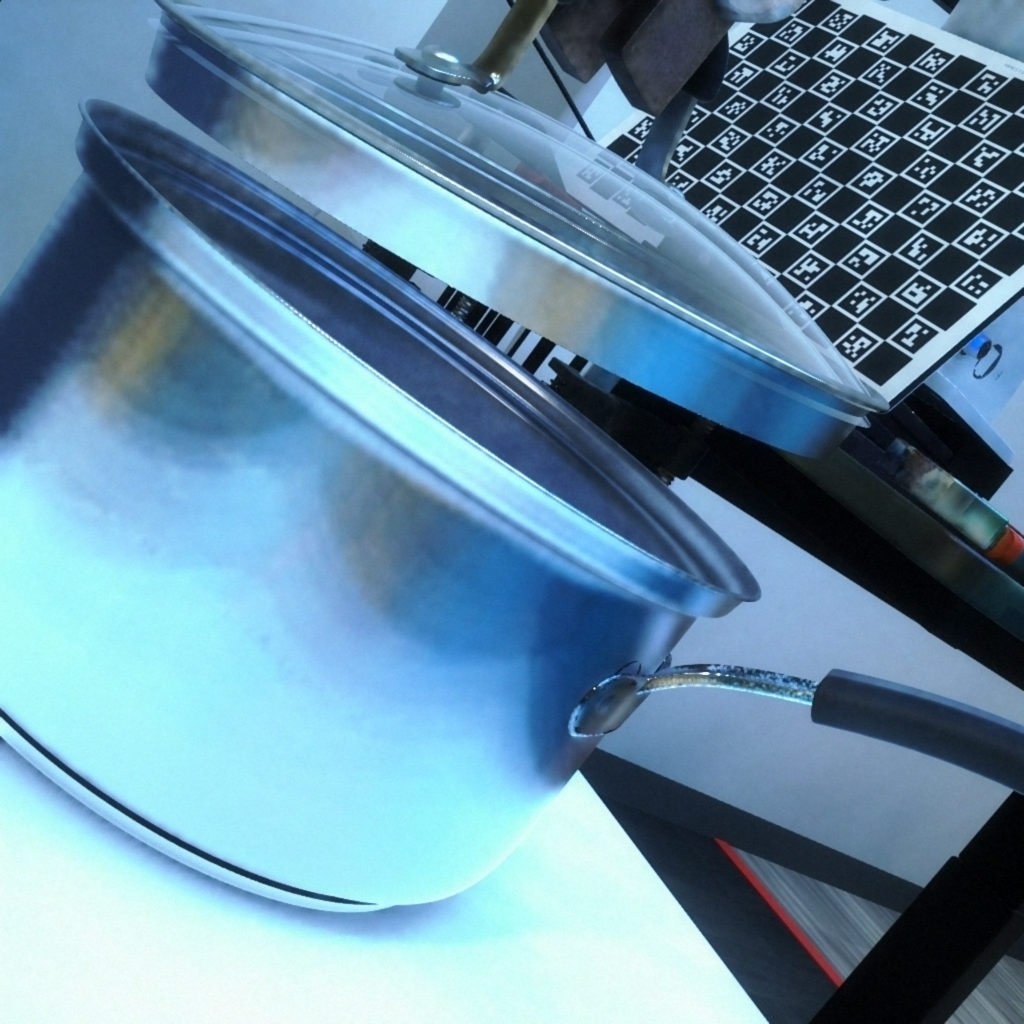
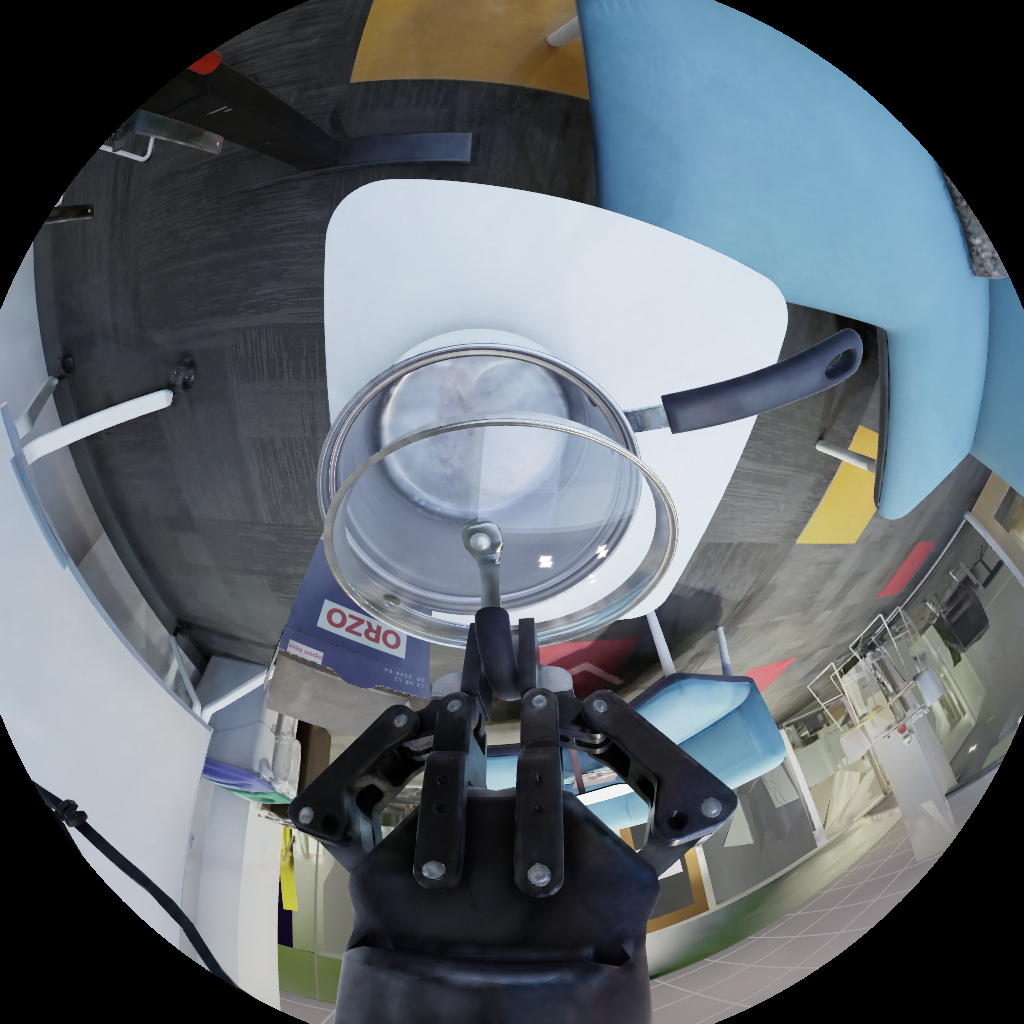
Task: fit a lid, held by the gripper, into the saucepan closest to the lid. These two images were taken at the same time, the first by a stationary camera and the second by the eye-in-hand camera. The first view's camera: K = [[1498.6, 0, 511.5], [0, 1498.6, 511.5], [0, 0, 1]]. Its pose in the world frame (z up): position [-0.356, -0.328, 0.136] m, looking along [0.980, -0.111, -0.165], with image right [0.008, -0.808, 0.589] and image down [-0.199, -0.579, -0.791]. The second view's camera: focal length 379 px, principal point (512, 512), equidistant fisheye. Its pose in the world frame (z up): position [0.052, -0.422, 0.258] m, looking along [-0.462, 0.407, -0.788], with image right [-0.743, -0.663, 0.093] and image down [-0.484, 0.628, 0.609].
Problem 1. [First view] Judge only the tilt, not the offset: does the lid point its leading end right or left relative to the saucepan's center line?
Right
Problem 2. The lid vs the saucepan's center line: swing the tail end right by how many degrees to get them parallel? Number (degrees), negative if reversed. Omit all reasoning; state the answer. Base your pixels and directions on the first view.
7
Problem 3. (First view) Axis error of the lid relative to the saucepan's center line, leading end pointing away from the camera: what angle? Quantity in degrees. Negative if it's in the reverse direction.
3
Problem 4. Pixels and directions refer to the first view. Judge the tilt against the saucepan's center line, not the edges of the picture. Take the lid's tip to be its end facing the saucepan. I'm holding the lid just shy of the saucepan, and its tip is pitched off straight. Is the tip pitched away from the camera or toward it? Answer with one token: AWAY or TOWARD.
AWAY
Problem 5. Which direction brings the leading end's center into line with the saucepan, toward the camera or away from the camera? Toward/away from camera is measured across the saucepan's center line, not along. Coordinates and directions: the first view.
Away
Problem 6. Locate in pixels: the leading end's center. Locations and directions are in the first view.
(497, 265)
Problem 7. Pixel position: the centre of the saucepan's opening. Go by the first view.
(437, 346)
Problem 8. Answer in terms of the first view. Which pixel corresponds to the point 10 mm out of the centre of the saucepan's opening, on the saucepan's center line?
(464, 309)
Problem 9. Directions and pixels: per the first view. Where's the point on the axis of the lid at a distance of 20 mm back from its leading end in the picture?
(544, 178)
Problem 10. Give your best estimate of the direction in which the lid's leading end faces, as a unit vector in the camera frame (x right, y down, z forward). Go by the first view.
[-0.48, 0.85, 0.23]
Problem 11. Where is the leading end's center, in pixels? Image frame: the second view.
(501, 551)
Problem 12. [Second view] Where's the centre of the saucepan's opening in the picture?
(481, 512)
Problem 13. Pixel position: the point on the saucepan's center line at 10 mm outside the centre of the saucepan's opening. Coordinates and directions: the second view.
(481, 524)
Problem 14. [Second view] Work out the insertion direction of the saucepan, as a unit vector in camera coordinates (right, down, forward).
[-0.09, -0.61, 0.79]
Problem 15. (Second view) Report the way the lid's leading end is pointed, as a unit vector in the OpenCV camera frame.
[-0.04, -0.71, 0.71]
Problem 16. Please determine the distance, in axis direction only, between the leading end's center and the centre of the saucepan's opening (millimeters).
22.6
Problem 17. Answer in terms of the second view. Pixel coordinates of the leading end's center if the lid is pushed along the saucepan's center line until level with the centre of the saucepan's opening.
(498, 523)
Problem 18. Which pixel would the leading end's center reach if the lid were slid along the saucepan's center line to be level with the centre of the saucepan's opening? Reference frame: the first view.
(435, 352)
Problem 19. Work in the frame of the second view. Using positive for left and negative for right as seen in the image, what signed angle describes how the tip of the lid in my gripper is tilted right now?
-3°
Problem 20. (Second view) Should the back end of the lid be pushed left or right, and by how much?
Right, 3°
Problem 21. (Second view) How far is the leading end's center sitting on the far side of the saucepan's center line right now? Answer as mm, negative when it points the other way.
8.0
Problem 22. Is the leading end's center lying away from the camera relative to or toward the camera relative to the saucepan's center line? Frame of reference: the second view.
Away
